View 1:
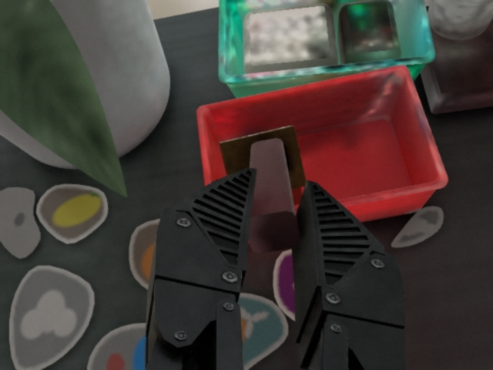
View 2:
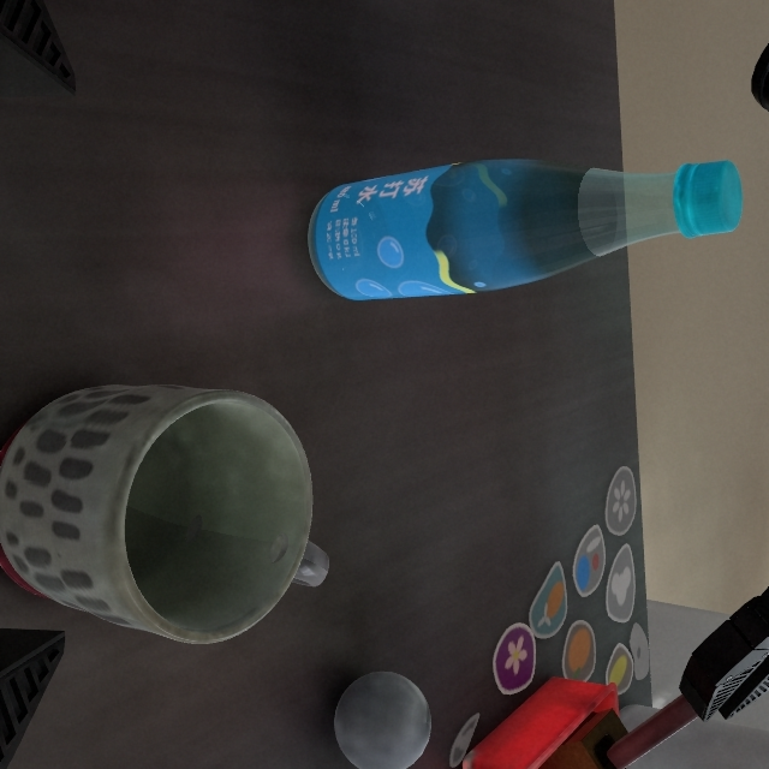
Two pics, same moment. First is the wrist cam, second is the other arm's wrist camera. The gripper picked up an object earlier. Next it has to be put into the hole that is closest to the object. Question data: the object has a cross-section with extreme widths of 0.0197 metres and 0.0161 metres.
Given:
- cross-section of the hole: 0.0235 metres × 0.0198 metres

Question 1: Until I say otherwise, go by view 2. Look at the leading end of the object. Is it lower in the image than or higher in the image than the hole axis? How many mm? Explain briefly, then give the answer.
Leading end at (618, 756), hole at (607, 752)
Gap along the axis ≈ 4.1 mm
Pushed straight in, it lands at (614, 757)
Its miss has a component of 6.9 px toward the bottom of the picture
Scale that way ≈ 1.47 px/mm
Offset = 6.9 / 1.47 = 4.7 mm
Answer: lower, 4.7 mm

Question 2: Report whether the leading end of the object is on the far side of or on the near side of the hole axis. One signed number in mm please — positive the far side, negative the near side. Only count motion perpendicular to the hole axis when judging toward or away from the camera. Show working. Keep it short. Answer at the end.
Leading end at (618, 756), hole at (607, 752)
Gap along the axis ≈ 4.1 mm
Pushed straight in, it lands at (614, 757)
Its miss has a component of 4.6 px to the far side
Scale that way ≈ 0.96 px/mm
Offset = 4.6 / 0.96 = 4.8 mm
Answer: 4.8

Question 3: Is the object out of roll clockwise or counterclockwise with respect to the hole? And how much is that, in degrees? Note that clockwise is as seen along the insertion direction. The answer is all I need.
clockwise, 1 degree

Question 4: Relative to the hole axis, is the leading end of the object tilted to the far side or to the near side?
near side

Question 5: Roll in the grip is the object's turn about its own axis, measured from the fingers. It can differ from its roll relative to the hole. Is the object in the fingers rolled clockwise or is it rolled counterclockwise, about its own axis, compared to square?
counterclockwise

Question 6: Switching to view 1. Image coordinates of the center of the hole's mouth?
(273, 161)

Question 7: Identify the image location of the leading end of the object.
(268, 152)

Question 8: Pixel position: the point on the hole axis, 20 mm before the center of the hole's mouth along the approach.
(279, 162)

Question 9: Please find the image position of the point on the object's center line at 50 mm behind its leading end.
(269, 179)

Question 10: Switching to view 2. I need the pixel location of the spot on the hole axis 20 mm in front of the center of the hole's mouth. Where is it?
(626, 747)

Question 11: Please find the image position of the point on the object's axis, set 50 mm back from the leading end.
(662, 725)

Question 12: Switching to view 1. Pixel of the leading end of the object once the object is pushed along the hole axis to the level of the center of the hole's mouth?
(267, 152)
